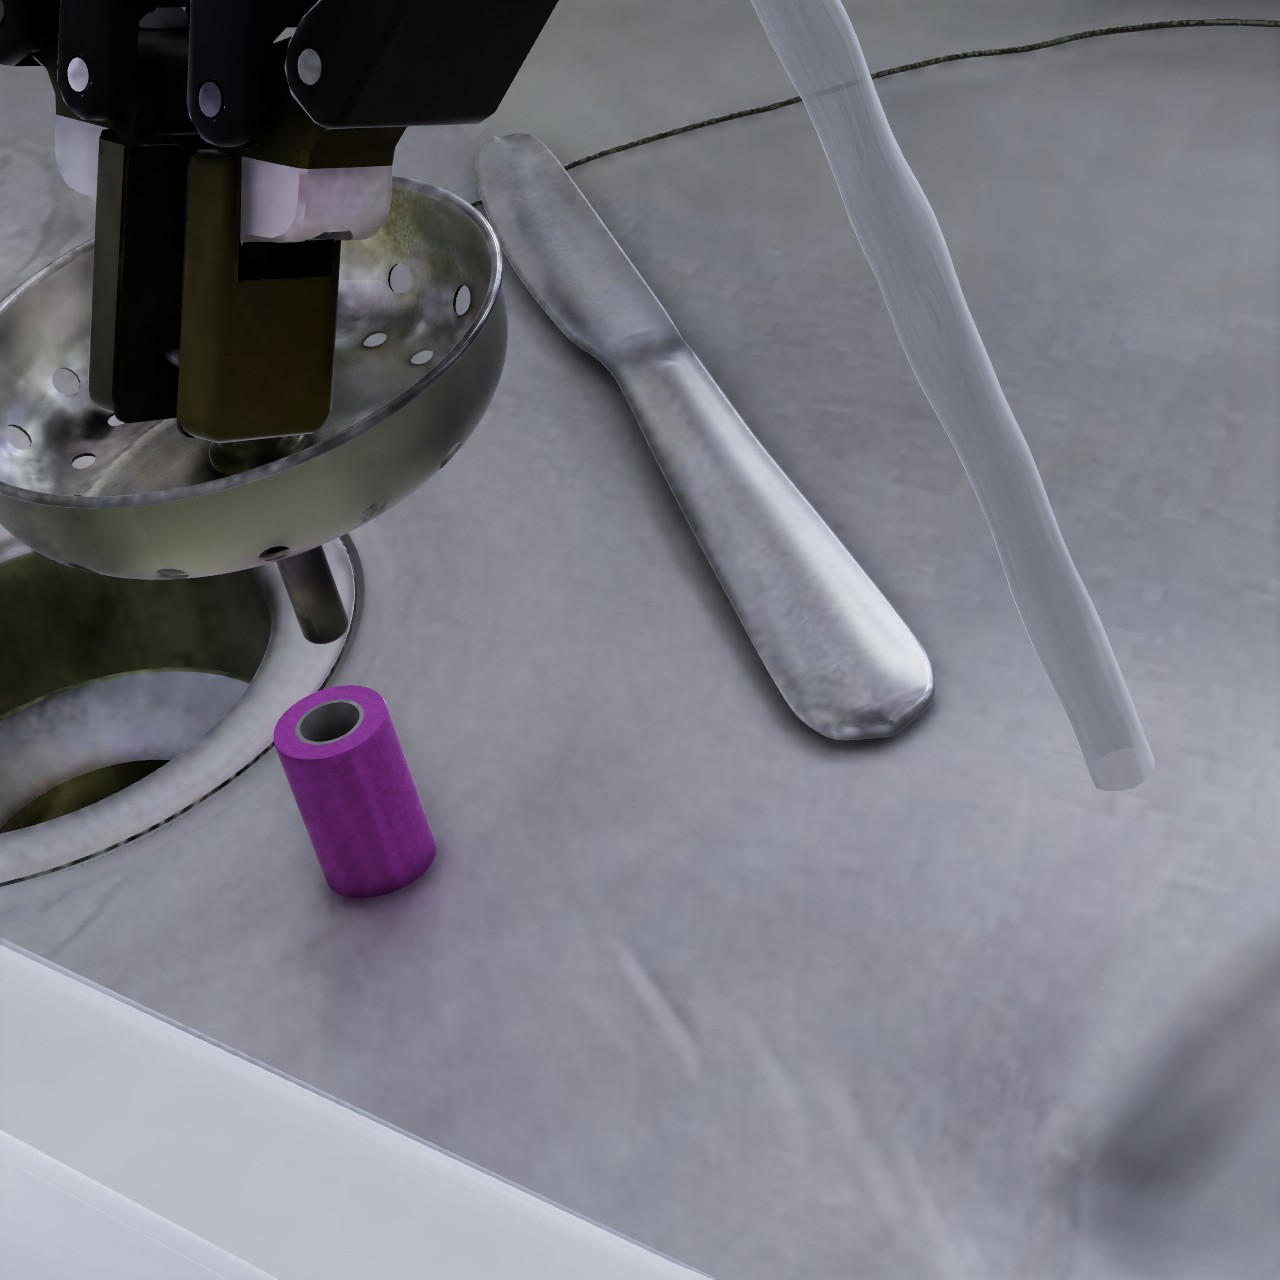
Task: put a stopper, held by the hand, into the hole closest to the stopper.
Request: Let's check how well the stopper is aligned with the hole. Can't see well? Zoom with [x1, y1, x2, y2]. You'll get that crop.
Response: [130, 420, 580, 870]
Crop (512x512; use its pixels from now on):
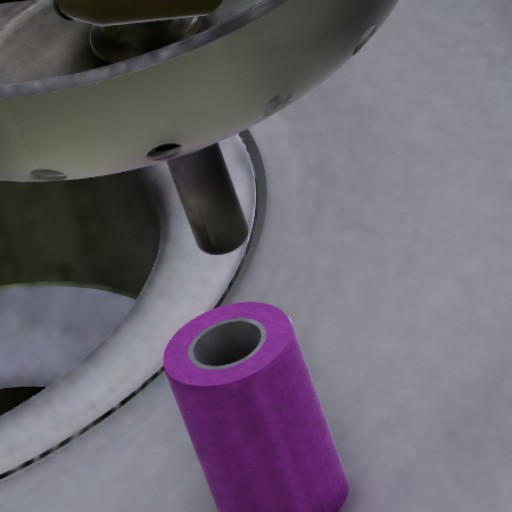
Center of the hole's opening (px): (227, 343)
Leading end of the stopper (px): (225, 243)
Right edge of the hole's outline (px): (260, 331)
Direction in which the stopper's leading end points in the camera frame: [0.24, 0.78, 0.57]
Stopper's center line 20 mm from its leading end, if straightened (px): (178, 113)
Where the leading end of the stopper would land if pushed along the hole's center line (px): (256, 327)
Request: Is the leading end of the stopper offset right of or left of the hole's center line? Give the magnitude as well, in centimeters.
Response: 0.41 cm right
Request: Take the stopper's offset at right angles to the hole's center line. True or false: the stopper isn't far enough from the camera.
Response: False
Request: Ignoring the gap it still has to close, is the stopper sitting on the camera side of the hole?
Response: No
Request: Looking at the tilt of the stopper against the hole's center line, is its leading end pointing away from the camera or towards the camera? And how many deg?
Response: 0 deg
